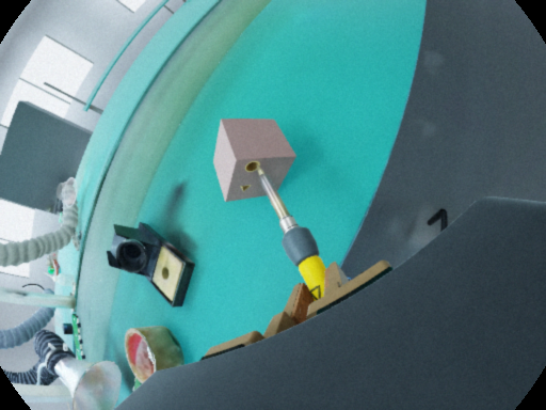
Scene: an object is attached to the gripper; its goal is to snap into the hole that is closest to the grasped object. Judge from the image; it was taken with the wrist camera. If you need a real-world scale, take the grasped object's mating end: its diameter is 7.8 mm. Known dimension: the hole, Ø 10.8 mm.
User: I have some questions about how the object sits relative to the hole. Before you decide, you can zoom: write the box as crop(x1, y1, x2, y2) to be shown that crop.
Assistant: crop(210, 110, 320, 220)
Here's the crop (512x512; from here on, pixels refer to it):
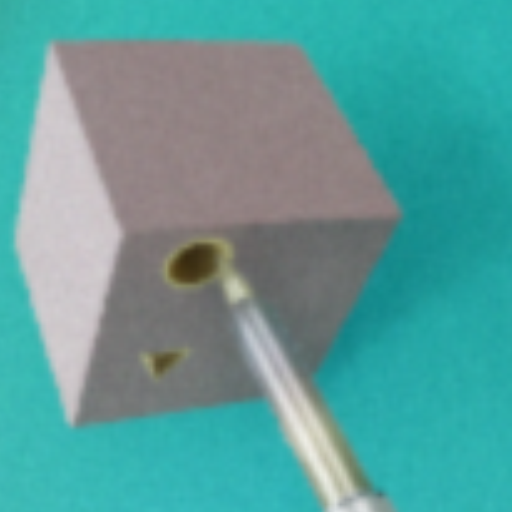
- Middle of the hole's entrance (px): [197, 263]
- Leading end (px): [217, 254]
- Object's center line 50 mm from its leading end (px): [336, 476]
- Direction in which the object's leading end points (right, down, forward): [-0.39, -0.75, 0.54]
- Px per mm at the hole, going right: 5.7
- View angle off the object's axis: 46°
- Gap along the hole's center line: 1.1 mm
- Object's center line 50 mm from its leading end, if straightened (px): [327, 502]
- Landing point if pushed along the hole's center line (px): [215, 249]
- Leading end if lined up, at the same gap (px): [199, 268]

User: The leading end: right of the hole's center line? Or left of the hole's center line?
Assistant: Right

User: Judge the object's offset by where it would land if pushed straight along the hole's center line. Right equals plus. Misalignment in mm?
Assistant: 3.7 mm

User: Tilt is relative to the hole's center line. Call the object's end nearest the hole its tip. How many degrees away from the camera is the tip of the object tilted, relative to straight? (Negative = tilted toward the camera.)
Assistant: 7°

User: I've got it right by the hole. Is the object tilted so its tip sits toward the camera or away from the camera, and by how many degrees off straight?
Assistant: Tip away from the camera, 7°

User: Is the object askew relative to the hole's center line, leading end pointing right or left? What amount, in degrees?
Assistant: Left, 3°

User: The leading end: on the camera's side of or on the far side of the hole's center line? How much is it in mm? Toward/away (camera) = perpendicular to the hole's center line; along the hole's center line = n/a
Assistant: Camera's side, 1.7 mm
